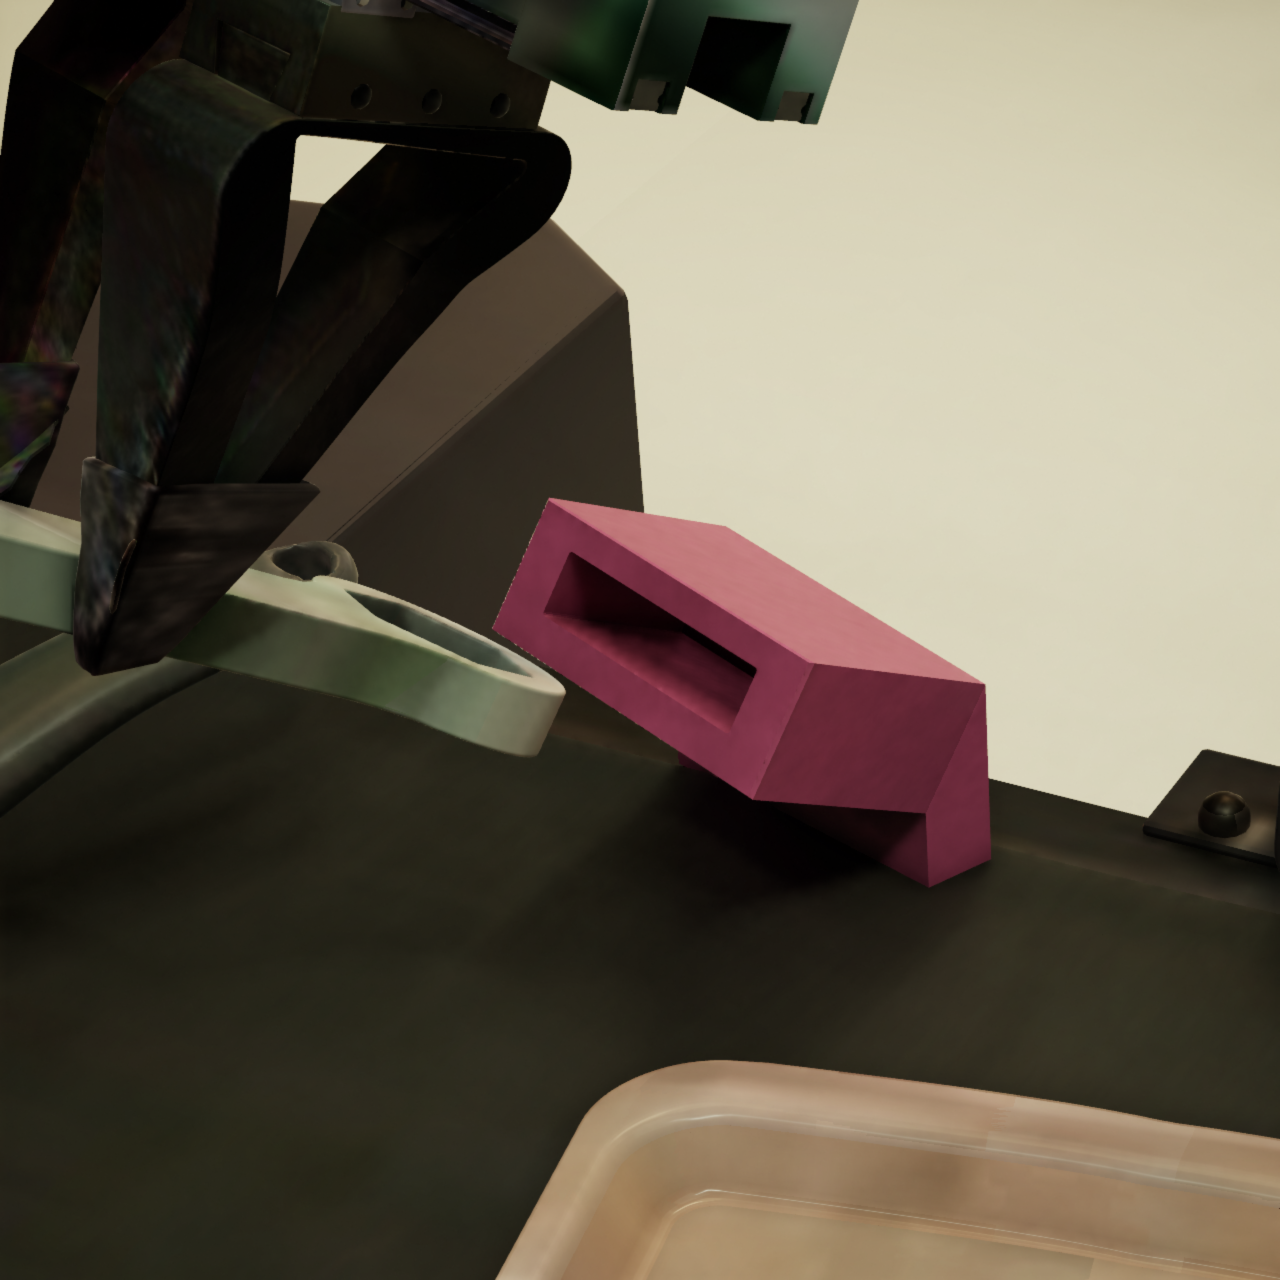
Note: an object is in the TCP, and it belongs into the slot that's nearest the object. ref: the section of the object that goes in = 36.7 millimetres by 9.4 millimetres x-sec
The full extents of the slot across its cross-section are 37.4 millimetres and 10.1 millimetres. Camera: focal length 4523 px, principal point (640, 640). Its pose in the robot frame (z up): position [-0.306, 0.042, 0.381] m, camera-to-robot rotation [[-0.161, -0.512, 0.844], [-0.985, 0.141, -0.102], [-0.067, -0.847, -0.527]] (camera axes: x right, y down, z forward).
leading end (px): (503, 685)
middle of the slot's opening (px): (648, 641)
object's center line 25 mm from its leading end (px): (395, 657)
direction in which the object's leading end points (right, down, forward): [0.54, 0.15, 0.83]
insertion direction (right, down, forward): [0.60, 0.07, 0.80]
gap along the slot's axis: 27.7 mm
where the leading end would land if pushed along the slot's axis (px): (627, 698)
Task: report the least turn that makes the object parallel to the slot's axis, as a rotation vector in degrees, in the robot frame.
[-5, -3, -2]
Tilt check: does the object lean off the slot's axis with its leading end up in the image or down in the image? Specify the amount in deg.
5° down
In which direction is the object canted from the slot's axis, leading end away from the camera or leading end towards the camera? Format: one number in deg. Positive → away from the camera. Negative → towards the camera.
4
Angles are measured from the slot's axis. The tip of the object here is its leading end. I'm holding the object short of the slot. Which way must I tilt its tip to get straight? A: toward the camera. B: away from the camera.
A
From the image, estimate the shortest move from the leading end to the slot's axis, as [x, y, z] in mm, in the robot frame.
[2.4, -3.9, 7.4]
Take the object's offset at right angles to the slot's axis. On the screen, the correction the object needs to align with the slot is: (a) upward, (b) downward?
(a) upward
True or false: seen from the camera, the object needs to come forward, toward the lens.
True
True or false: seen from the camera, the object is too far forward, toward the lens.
False
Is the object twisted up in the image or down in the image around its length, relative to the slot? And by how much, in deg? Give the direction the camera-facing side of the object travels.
3° up
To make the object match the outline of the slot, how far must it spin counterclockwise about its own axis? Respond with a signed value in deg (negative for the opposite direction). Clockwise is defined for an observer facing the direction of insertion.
-3
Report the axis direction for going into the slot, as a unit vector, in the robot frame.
[0.54, -0.66, -0.52]
